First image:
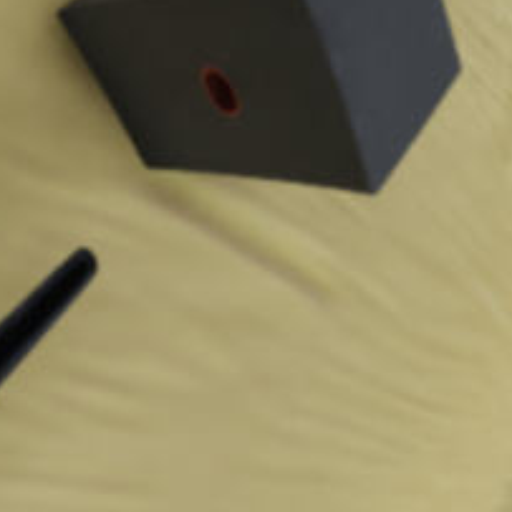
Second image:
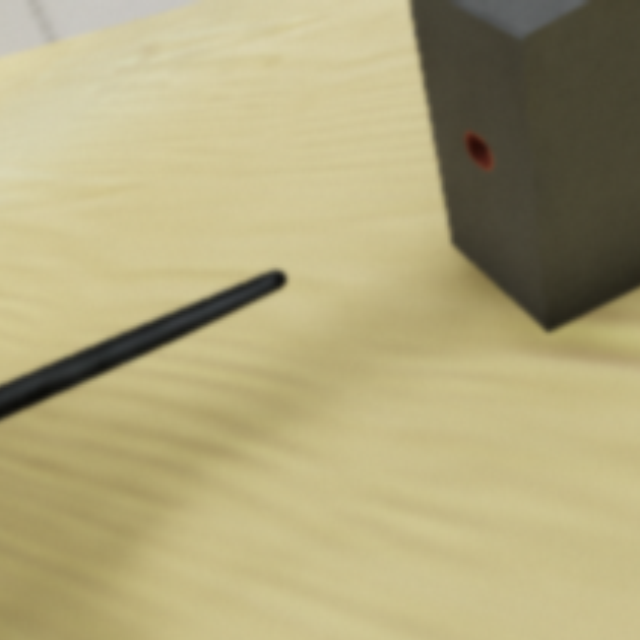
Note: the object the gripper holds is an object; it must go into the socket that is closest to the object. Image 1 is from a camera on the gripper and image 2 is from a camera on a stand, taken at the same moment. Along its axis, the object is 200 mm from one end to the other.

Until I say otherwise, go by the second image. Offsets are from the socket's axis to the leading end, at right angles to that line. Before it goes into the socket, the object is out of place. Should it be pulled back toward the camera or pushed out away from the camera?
Pushed out

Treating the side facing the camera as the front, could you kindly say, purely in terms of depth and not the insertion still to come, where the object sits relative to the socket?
In front of it

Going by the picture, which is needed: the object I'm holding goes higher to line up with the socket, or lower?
higher

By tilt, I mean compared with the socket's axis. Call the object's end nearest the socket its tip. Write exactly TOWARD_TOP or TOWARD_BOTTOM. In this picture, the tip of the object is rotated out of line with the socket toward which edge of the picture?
TOWARD_BOTTOM
